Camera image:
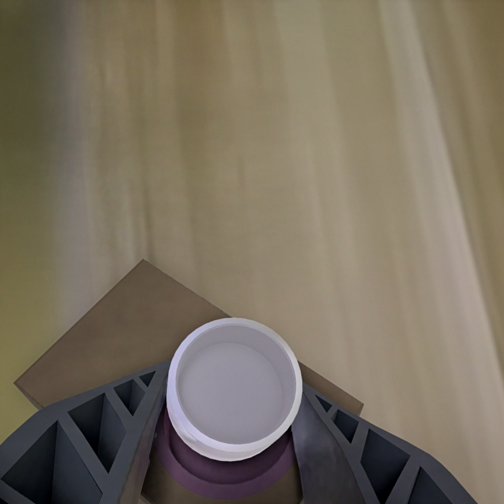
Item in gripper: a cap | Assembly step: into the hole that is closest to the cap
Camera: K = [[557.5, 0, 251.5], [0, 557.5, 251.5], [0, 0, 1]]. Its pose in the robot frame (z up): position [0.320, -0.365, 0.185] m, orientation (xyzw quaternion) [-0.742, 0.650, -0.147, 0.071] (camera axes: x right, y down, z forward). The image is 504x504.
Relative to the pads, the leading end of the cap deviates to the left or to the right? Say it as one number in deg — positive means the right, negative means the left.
0

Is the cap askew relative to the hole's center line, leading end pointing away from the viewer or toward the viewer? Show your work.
Leading end at (228, 396)
10 mm back along its center line: (234, 385)
If it were straight, that would be at (225, 378)
The difference has a component of 7.9 px toward the viewer
At about 4.51 px/mm, that's 7.9 / 4.51 = 1.8 mm
Its back end leans asin(1.8 / 10) = 10° that way, so its leading end points away from the viewer
Answer: Away

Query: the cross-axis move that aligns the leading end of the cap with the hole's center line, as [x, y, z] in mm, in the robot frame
[-2.2, 0.1, 0.7]

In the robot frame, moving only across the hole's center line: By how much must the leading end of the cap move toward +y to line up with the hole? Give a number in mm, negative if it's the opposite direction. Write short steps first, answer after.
Move to the right ≈ -0.6 mm, along [0.27, -0.96, 0.09]
Move away from the viewer ≈ -2.2 mm, along [0.91, 0.23, -0.34]
y: -0.6 × -0.96 + -2.2 × 0.23 = 0.1 mm
Answer: 0.1

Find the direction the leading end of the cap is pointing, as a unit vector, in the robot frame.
[-0.18, 0.01, -0.98]

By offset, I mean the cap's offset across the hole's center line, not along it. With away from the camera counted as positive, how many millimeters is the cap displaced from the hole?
2.2 mm

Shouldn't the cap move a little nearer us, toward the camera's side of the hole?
Yes

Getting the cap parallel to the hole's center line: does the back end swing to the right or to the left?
Left

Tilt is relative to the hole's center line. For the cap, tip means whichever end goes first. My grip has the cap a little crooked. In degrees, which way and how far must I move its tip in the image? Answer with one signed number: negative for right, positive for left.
-9°

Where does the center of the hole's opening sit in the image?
(228, 416)

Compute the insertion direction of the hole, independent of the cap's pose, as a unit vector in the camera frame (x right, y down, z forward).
[0.02, 0.59, 0.81]

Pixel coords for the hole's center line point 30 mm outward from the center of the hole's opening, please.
(219, 360)

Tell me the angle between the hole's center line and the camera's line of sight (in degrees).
20°

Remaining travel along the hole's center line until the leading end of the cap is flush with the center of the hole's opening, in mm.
6.2 mm

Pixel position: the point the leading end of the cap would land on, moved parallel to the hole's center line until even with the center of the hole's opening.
(229, 406)

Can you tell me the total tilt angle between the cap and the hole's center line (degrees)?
13°

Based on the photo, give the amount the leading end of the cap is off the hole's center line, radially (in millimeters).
2.3 mm
